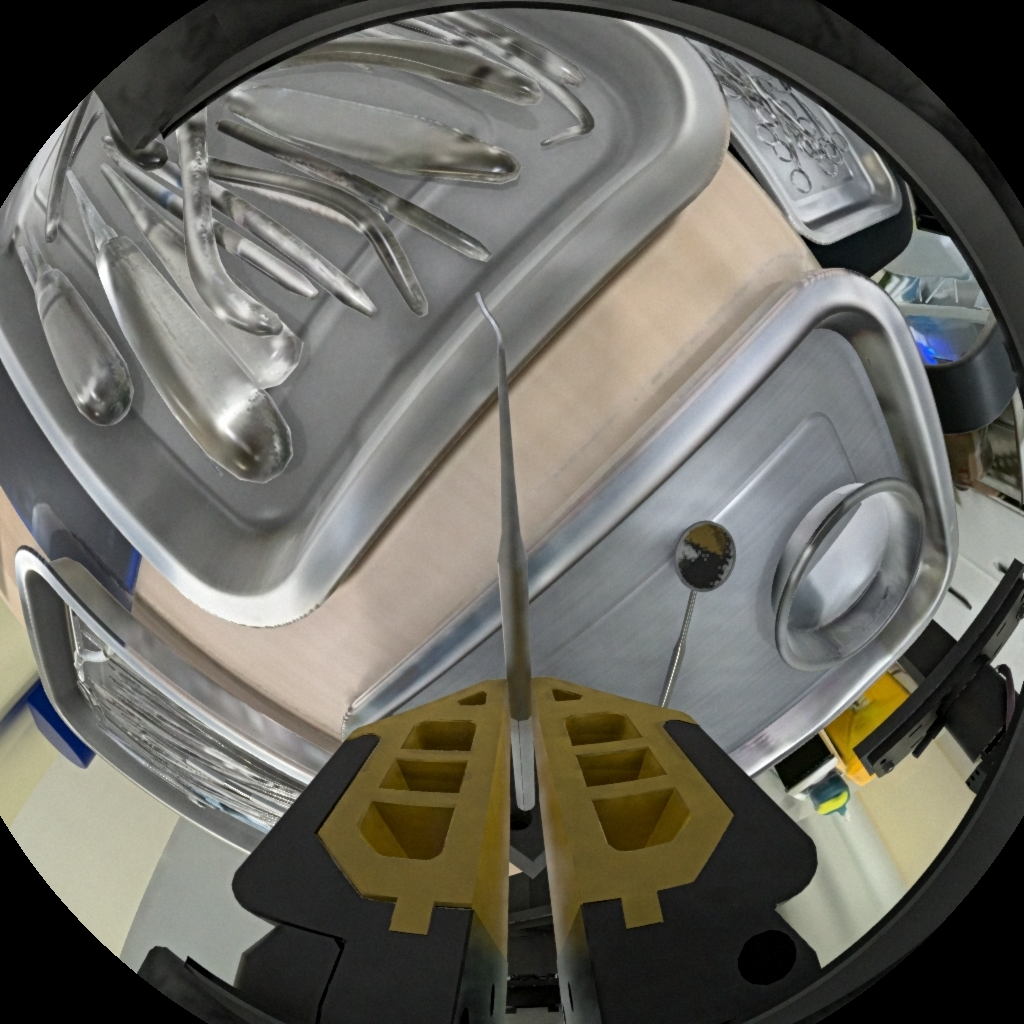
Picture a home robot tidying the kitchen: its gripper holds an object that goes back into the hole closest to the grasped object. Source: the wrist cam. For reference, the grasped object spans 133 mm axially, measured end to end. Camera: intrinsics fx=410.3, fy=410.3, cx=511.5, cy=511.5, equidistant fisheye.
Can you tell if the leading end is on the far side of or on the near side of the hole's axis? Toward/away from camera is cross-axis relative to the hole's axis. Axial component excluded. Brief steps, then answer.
Leading end at (525, 804), hole at (517, 817)
Gap along the axis ≈ 13.6 mm
Pushed straight in, it lands at (526, 821)
Its miss has a component of 4.2 px to the near side
Scale that way ≈ 2.46 px/mm
Offset = 4.2 / 2.46 = 1.7 mm
Answer: Near side
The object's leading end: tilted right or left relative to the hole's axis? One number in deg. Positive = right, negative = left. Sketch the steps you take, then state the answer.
Leading end at (525, 804)
50 mm back along its center line: (520, 707)
If it were straight, that would be at (522, 706)
The difference has a component of 2.2 px left
At about 4.41 px/mm, that's 2.2 / 4.41 = 0.5 mm
Its tail end leans asin(0.5 / 50) = 1° that way, so its leading end points right
Answer: 1
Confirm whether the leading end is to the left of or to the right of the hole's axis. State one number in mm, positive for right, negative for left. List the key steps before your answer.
Leading end at (525, 804), hole at (517, 817)
Gap along the axis ≈ 13.6 mm
Pushed straight in, it lands at (526, 821)
Its miss has a component of 9.3 px right
Scale that way ≈ 2.99 px/mm
Offset = 9.3 / 2.99 = 3.1 mm
Answer: 3.1
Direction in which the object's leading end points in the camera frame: [0.05, 0.92, 0.38]
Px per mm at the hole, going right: 3.0
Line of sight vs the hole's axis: 25°
